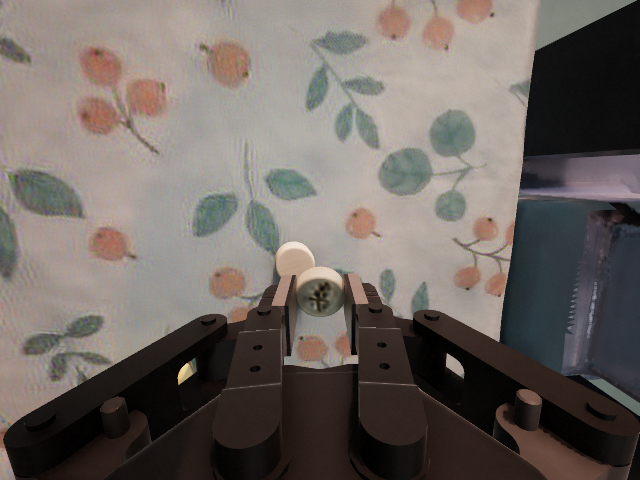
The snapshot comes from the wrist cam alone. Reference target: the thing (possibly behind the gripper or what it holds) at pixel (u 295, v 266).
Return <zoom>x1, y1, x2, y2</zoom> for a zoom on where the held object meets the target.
<zoom>240, 220, 370, 350</zoom>
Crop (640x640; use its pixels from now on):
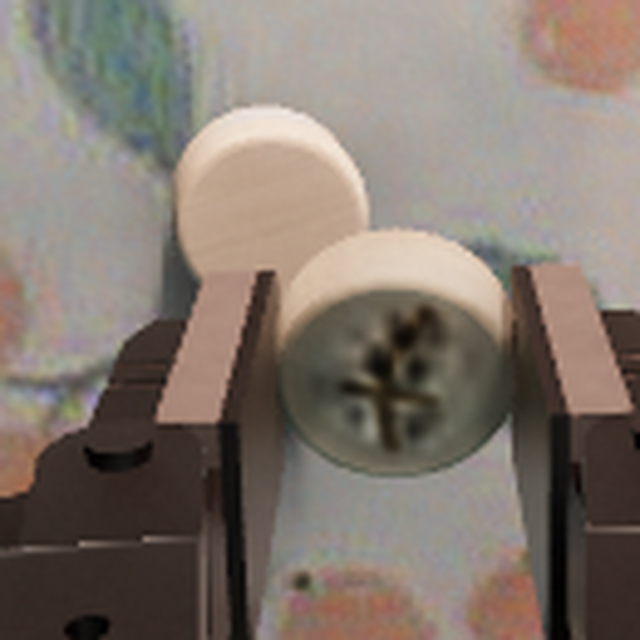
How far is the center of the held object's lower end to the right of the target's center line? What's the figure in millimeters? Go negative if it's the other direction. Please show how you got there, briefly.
Leading end at (395, 326), target at (271, 226)
Gap along the axis ≈ 37.8 mm
Pushed straight on, it lands at (366, 223)
Its miss has a component of 94.4 px to the right
Scale that way ≈ 8.0 px/mm
Offset = 94.4 / 8.0 = 11.8 mm
So: 11.8
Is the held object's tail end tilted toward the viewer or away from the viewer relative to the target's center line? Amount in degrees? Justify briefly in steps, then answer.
If it were straight, the held object would be seen about 21° from end-on
It's seen about 33° from end-on
Its tail end leans 33 - 21 = 12° away from the viewer, so its leading end points toward the viewer
So: 12° away
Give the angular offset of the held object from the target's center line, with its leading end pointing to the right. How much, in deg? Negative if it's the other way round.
8
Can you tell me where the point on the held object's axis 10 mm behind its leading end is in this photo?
(395, 383)
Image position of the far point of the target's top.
(287, 316)
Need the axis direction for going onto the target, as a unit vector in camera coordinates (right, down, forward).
[-0.10, -0.20, 0.97]
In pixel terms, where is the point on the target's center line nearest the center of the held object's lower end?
(278, 331)
